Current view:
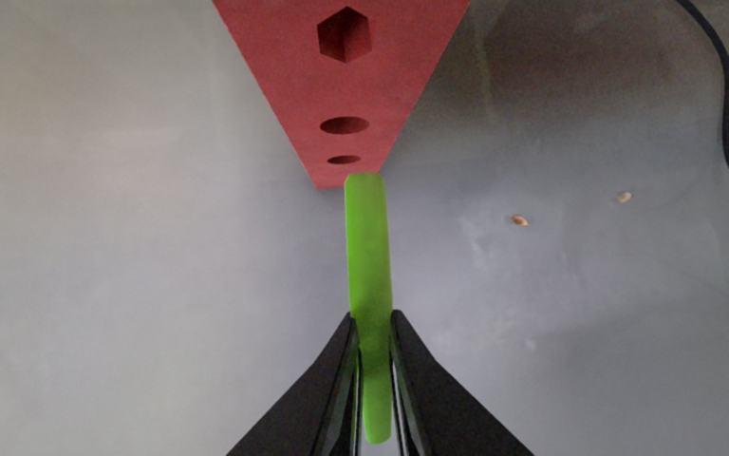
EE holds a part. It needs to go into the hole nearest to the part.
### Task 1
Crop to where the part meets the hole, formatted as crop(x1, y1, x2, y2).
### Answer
crop(210, 0, 540, 330)
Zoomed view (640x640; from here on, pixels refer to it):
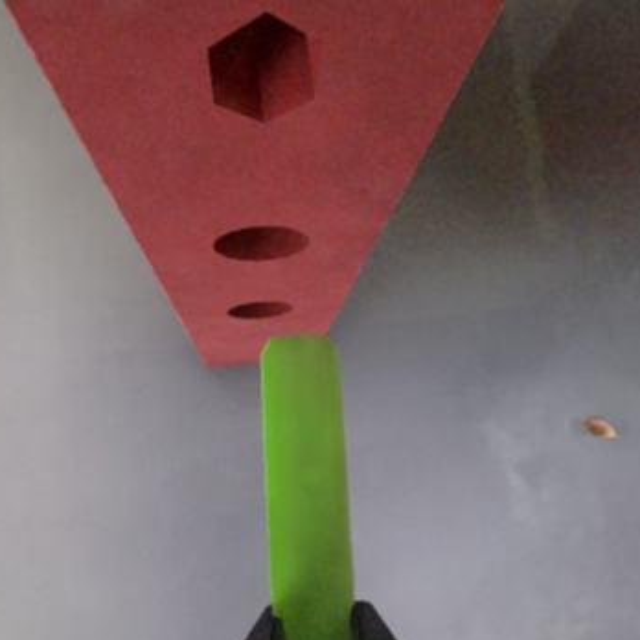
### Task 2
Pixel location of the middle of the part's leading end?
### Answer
(299,338)
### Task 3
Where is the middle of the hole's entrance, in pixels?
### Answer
(262,244)
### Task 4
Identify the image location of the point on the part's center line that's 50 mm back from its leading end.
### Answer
(312,583)
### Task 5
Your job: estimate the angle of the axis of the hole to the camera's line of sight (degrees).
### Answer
64 deg
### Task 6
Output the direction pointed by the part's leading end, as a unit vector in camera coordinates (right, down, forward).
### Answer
[-0.06, -1.00, -0.06]
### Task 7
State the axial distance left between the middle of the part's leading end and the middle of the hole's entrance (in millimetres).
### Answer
22 mm
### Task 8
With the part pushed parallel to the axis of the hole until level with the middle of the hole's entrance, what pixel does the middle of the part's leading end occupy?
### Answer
(284,228)
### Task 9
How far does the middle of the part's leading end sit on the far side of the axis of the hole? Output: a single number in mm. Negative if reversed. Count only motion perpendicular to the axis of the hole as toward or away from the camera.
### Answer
-5
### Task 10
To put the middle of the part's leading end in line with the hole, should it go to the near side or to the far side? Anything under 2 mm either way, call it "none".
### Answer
Far side
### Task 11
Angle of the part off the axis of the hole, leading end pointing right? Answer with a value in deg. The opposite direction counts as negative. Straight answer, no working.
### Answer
5
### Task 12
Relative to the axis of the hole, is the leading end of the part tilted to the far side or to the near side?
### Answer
Near side
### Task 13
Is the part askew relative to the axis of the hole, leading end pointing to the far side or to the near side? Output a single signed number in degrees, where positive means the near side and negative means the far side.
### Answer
5
